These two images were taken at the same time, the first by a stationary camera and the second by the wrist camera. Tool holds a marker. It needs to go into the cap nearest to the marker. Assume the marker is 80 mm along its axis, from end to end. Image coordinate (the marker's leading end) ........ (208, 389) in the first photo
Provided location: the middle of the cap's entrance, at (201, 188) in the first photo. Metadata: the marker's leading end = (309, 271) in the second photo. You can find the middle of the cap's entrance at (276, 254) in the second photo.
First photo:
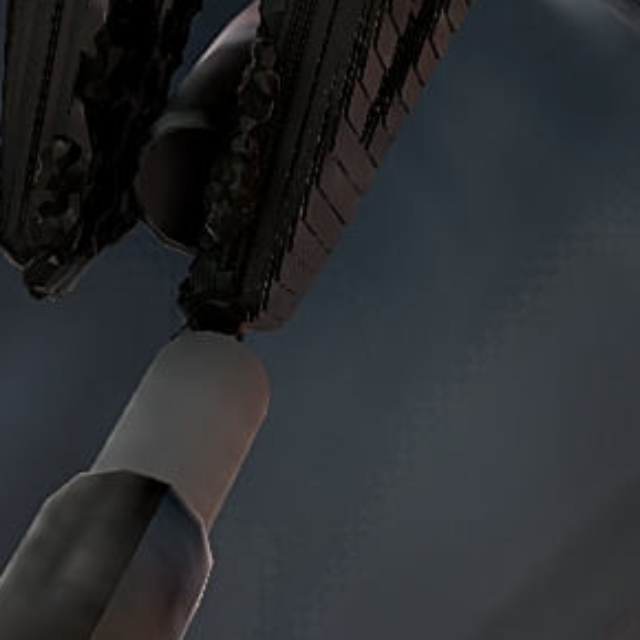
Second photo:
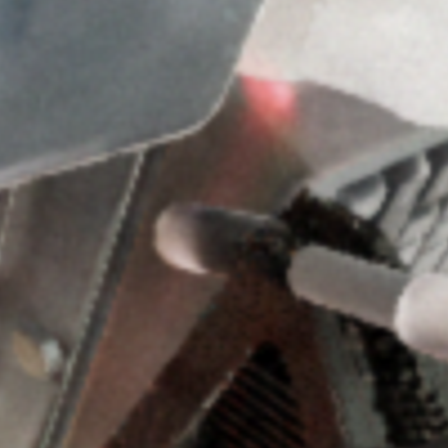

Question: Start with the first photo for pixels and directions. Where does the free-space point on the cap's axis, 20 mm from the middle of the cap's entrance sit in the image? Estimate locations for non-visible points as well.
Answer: (117, 302)

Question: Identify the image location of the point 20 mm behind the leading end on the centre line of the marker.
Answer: (140, 517)

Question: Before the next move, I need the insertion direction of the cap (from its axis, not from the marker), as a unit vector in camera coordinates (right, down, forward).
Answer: [0.30, -0.38, 0.87]

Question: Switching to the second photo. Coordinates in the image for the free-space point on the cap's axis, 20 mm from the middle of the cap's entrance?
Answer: (361, 272)

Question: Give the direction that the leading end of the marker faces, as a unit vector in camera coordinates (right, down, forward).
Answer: [-0.69, -0.14, 0.71]

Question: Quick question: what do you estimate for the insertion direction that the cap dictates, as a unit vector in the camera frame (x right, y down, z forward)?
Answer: [-0.71, -0.06, 0.70]

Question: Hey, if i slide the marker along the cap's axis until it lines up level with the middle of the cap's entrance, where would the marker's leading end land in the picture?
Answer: (234, 254)

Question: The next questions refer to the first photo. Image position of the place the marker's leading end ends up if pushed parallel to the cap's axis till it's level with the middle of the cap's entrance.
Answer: (276, 283)

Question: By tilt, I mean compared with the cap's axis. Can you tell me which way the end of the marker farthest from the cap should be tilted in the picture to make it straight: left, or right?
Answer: Left

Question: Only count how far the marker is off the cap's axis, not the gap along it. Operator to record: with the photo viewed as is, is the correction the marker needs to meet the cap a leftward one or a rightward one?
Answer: Leftward

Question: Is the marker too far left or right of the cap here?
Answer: right

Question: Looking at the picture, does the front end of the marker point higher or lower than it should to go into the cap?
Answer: lower

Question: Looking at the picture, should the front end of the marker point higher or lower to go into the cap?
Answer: higher

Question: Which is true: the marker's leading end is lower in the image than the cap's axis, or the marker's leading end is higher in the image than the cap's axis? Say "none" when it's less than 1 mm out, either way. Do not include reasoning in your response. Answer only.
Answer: lower

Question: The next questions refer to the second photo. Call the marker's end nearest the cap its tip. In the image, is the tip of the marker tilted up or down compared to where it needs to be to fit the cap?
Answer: up

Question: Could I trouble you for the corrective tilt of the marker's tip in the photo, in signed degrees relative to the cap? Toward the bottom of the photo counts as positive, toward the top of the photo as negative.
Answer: +4°
